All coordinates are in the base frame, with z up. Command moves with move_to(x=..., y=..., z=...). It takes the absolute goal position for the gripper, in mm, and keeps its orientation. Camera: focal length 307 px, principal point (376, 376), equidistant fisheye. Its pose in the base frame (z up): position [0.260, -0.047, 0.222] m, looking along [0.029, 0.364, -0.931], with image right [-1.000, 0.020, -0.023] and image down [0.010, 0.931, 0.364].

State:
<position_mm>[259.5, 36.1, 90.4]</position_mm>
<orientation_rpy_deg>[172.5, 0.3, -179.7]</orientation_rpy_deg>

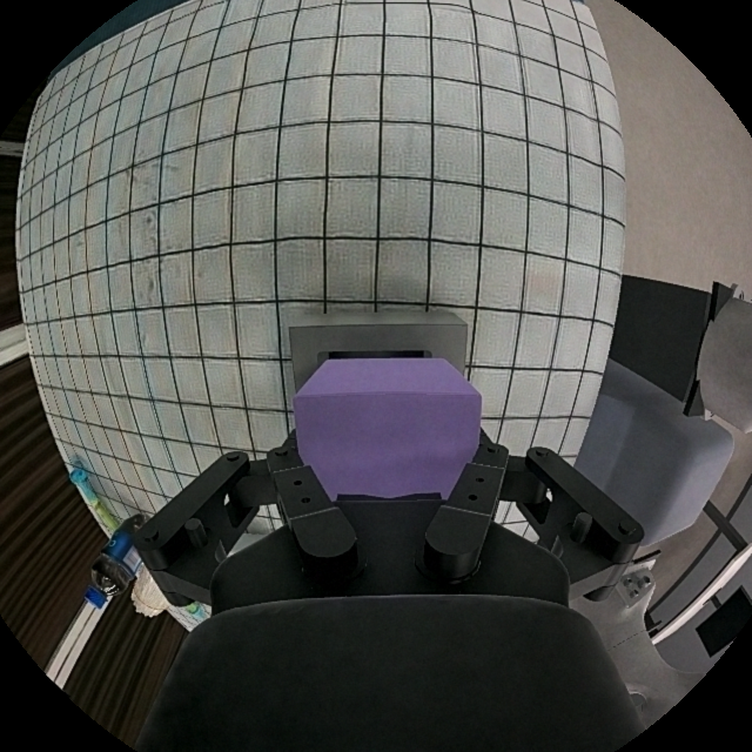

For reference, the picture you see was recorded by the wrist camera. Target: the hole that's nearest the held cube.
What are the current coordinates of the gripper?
[259.5, 36.1, 90.4]

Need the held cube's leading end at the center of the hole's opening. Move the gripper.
move_to(x=266.8, y=36.9, z=72.6)
